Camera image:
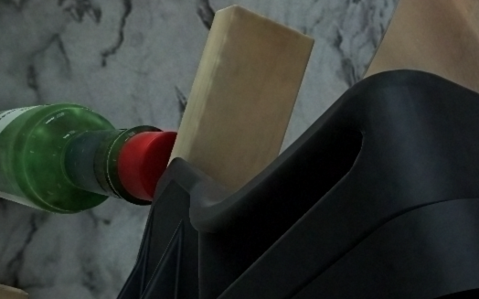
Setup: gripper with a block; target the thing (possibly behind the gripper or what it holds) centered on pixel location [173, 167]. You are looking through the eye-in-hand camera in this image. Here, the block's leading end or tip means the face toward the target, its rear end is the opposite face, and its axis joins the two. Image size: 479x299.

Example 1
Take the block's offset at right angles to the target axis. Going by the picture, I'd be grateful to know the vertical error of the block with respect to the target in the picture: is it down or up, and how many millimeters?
Up, 5.5 mm
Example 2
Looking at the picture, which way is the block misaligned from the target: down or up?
Up
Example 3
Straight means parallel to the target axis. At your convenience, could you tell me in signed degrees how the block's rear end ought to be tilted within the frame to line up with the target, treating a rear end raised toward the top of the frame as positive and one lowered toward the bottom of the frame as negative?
+6°
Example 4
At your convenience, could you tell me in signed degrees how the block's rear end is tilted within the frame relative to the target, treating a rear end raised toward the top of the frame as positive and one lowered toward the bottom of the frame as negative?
-6°
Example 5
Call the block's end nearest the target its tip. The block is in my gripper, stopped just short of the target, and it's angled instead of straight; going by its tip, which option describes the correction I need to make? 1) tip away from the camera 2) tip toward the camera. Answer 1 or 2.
2
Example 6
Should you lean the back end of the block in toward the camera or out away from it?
away
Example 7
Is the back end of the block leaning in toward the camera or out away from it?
toward
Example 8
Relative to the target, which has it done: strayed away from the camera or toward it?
away
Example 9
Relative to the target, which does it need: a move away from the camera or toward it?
toward
